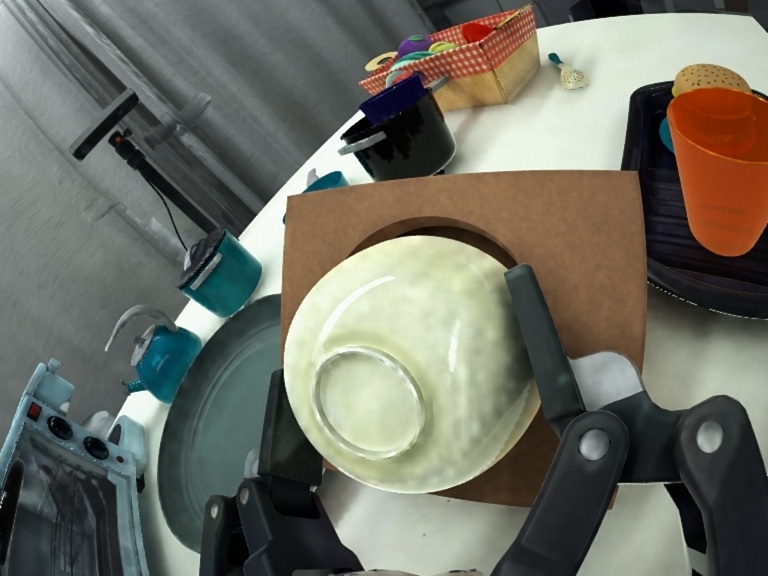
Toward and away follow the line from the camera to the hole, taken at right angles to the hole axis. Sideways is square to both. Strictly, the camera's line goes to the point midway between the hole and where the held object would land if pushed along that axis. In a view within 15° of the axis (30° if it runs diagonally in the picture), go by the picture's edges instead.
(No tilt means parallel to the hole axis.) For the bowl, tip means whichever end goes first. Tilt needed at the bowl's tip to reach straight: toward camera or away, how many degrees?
Away, 4°
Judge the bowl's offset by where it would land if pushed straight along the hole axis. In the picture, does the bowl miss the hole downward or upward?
It misses downward in the picture.
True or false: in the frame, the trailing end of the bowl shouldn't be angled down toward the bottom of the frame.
True
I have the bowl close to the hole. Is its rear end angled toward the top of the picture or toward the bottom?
Bottom
